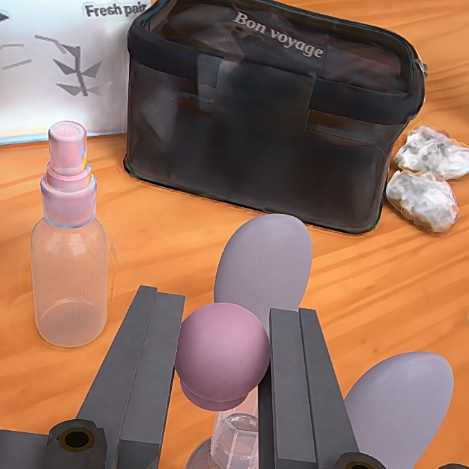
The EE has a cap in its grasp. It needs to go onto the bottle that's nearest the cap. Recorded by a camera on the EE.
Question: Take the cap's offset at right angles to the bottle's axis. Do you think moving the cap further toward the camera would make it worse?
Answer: Yes

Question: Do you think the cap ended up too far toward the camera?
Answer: Yes
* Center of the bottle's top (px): (248, 409)
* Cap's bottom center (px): (215, 381)
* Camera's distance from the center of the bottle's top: 20.0 cm
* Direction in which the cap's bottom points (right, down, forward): [-0.17, 0.74, 0.65]

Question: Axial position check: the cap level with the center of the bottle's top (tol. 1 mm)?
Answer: No
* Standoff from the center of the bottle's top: 13.6 mm
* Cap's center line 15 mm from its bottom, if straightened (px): (222, 345)
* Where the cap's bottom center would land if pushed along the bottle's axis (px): (209, 411)
